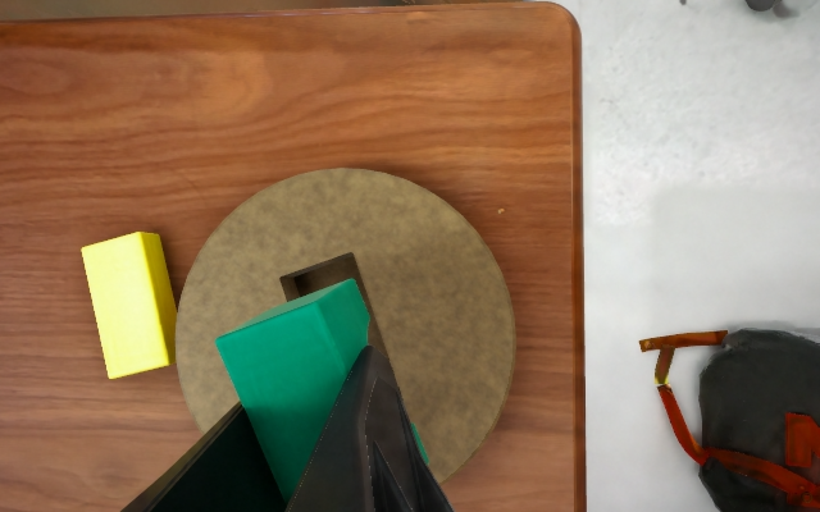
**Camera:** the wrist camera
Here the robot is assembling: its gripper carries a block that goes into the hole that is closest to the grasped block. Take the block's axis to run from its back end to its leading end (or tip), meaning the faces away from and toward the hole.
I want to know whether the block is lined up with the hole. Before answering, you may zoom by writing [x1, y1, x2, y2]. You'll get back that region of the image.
[230, 152, 590, 512]
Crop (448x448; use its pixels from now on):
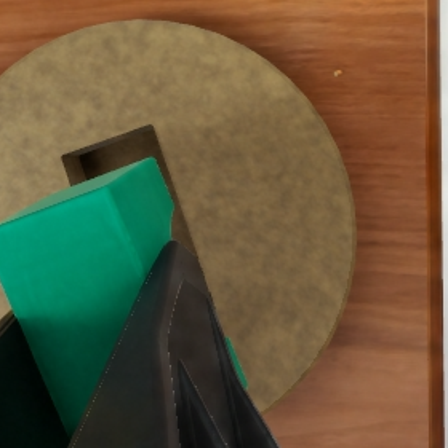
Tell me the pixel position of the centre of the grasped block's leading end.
[148, 289]
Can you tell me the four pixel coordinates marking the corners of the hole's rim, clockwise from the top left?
[60, 155], [152, 123], [217, 312], [122, 344]
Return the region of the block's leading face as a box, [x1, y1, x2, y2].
[48, 154, 249, 413]
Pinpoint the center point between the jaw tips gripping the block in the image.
[112, 270]
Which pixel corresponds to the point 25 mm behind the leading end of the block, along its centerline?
[110, 341]
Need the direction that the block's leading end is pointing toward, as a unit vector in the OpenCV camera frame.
[0.18, -0.15, 0.97]
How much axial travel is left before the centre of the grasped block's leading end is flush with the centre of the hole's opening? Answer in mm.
Can't tell exactly when looking along the axis: about 38 to 57 mm. A look from the side would settle it.
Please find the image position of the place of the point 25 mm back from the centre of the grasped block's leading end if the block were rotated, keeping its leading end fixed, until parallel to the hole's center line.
[123, 318]
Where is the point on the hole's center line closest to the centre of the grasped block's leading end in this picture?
[100, 256]
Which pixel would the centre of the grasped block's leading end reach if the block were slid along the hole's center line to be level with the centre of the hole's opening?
[175, 258]
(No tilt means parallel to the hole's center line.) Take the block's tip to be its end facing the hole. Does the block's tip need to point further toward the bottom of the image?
Yes
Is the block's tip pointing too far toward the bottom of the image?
No
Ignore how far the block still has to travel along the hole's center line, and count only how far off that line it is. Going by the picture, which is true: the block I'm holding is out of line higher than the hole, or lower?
lower
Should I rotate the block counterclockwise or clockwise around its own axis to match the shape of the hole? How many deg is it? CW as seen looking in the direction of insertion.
clockwise, 1.4°
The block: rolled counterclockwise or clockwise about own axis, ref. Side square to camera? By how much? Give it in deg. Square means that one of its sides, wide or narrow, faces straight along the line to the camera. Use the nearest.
clockwise, 33.2°
